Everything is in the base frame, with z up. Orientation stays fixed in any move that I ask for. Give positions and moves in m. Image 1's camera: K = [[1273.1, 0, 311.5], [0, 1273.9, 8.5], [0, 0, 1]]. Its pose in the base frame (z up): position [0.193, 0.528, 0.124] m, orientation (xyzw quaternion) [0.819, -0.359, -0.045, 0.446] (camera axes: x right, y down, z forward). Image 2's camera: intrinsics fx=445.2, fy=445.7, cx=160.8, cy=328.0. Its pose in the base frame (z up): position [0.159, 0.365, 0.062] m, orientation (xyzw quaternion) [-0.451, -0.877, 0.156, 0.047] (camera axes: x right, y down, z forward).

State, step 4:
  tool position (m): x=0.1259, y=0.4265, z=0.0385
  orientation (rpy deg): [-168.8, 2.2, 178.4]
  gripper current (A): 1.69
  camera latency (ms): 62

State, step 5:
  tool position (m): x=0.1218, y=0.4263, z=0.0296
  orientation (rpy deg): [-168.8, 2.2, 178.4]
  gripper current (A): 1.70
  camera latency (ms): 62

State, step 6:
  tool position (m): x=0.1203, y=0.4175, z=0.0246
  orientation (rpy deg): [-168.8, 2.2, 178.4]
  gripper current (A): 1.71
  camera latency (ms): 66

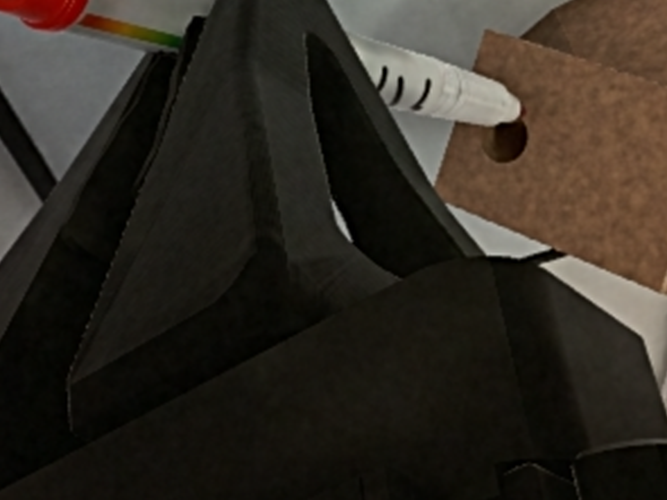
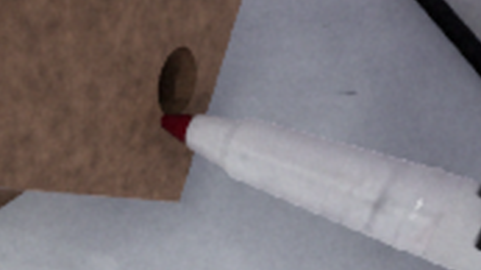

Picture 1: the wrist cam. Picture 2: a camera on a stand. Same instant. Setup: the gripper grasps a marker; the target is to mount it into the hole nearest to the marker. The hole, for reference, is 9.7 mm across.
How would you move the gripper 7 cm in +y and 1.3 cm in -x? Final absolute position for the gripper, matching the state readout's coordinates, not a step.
x=0.1073, y=0.4875, z=0.0246
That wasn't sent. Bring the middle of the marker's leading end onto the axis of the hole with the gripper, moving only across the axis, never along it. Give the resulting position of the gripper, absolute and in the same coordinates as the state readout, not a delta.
x=0.1145, y=0.4171, z=0.0264
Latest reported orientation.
[-168.8, 2.2, 178.4]
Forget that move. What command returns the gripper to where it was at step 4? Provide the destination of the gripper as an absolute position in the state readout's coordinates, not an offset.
x=0.1259, y=0.4265, z=0.0385
